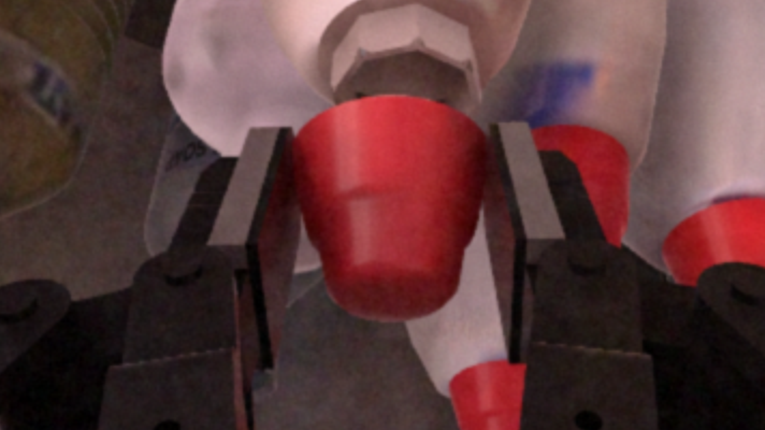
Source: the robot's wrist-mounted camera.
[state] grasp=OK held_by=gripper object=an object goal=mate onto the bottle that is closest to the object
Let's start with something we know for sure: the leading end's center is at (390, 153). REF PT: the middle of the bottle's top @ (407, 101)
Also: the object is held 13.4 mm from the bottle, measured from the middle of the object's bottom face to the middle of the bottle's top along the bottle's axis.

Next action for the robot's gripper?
Tilt the object's tail end 7° toward the camera, pivoting on its leading end. Shift the object 3 mm right. Then guide it straight on.

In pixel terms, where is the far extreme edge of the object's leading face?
(391, 205)

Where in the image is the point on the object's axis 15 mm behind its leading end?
(391, 227)

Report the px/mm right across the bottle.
5.3

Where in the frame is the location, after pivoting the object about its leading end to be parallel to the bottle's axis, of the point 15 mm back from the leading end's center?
(390, 221)

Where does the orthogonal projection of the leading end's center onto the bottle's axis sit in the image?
(409, 154)

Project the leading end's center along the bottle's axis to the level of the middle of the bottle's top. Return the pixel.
(390, 101)
